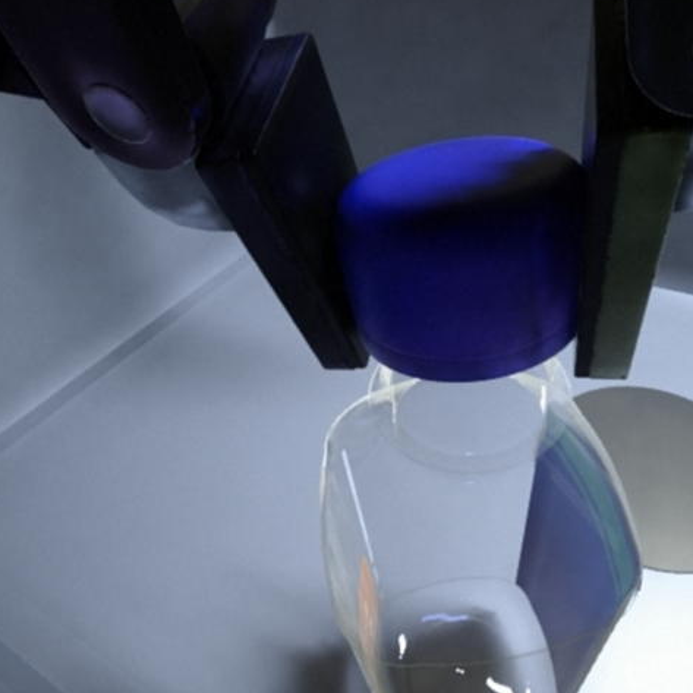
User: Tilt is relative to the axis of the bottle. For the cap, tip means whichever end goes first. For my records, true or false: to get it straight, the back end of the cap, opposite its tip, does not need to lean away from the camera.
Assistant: True
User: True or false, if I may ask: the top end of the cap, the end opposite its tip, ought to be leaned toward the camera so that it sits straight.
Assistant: True
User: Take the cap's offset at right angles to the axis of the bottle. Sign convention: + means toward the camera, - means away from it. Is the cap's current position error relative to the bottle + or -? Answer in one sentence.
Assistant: The error is +.
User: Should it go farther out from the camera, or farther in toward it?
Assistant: Farther out from the camera, 1.7 mm.
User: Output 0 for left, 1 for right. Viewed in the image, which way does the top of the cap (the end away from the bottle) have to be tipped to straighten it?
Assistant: 1
